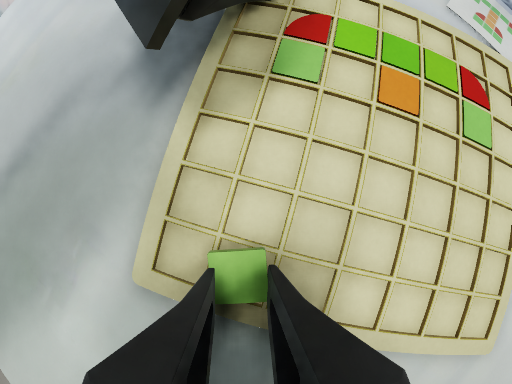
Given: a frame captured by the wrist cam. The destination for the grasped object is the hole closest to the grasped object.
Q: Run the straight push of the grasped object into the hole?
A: Not yet. Tilt the grasped object's rear end 3° to the left and 12° toward the top of the picture, pivoting on its leading end. Turn it 20° clockwise, as seen from its rear end. Then push it straight in.

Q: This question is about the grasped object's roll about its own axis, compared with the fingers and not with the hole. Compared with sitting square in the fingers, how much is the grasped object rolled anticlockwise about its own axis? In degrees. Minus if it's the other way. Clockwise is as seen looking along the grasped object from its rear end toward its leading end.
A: +6
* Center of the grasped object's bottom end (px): (239, 275)
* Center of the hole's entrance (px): (240, 272)

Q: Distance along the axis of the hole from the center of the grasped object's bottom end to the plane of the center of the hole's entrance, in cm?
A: Unclear from nearly end-on: probably 0.00 to 1.40 cm. A look from the side would help.
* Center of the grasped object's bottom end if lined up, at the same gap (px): (239, 274)
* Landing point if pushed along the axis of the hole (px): (240, 273)
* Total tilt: 12°
